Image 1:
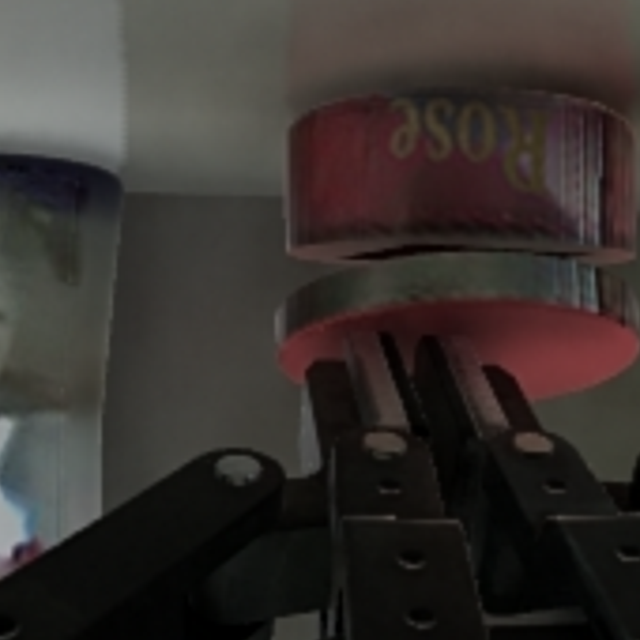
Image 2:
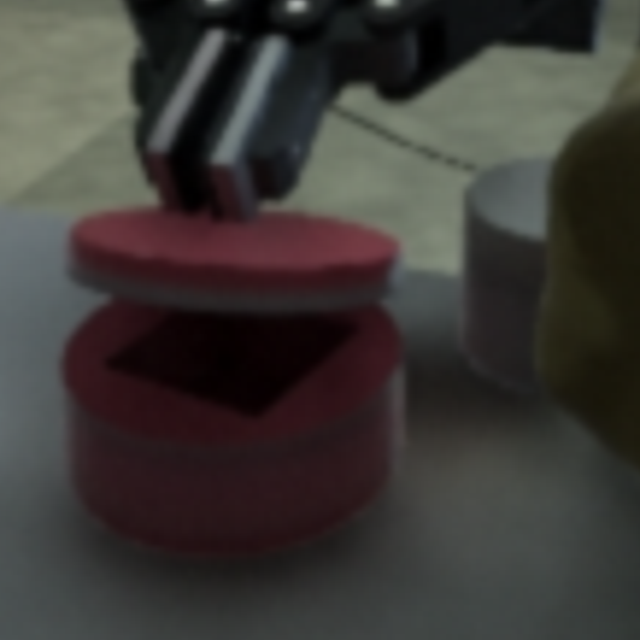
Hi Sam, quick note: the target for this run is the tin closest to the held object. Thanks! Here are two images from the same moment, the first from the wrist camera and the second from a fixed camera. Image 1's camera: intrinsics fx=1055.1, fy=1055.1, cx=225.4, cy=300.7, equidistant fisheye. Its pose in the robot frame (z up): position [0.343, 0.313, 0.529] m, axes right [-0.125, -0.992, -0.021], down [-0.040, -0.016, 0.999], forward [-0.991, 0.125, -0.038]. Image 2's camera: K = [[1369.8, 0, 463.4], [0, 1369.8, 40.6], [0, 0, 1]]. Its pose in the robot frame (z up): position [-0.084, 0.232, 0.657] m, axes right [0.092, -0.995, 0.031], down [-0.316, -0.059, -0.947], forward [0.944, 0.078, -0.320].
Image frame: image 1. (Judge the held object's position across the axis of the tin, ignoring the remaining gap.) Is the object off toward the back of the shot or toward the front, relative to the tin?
Toward the front
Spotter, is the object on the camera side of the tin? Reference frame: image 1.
Yes
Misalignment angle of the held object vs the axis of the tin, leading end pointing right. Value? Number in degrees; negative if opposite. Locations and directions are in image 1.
-3
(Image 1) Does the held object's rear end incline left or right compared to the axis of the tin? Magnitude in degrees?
right, 3°
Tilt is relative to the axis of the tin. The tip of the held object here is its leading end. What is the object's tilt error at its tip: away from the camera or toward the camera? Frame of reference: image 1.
The tip is off by 17° away from the camera.
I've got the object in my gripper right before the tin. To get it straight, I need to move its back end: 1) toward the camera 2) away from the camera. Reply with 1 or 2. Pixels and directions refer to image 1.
2
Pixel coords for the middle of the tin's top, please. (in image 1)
(460, 256)
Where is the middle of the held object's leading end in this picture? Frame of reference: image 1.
(457, 320)
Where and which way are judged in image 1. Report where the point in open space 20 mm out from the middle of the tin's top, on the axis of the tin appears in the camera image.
(459, 364)
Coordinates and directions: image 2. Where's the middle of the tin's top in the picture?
(234, 345)
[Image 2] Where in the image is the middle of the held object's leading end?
(236, 274)
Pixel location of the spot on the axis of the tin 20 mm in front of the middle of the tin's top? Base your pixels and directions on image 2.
(232, 253)
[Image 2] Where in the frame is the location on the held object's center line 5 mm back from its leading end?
(238, 249)
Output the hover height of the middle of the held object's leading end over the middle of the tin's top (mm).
12.1 mm
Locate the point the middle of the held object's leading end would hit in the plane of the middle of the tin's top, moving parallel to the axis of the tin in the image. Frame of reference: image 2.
(237, 328)
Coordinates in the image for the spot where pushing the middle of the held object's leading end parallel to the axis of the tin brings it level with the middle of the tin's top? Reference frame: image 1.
(458, 253)
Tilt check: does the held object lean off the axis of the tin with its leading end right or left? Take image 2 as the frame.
left
